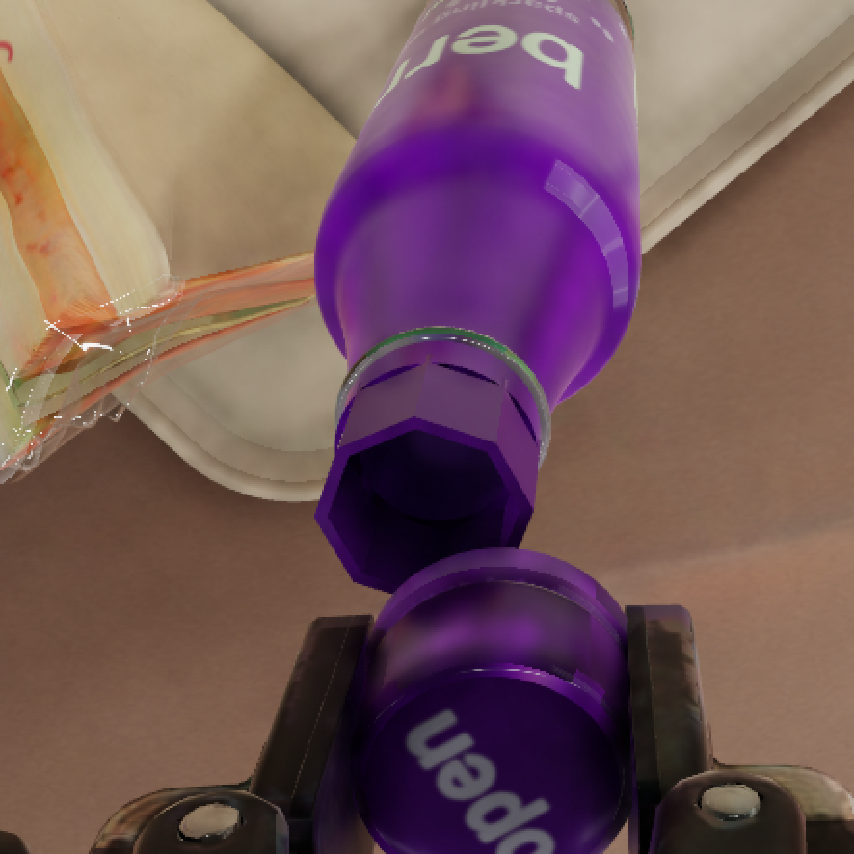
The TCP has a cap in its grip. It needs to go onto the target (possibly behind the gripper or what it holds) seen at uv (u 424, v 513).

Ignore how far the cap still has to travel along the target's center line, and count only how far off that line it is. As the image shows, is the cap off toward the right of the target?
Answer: Yes
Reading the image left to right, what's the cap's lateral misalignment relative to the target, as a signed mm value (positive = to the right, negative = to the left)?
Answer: +11.1 mm
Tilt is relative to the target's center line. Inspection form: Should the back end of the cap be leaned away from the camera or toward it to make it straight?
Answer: The back end should be leaned 3° away from the camera.
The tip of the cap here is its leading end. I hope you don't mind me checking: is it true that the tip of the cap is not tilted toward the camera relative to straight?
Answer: Yes
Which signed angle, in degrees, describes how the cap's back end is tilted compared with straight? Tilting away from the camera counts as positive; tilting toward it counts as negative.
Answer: -3°
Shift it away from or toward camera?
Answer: Toward
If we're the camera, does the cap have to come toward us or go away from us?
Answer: toward us
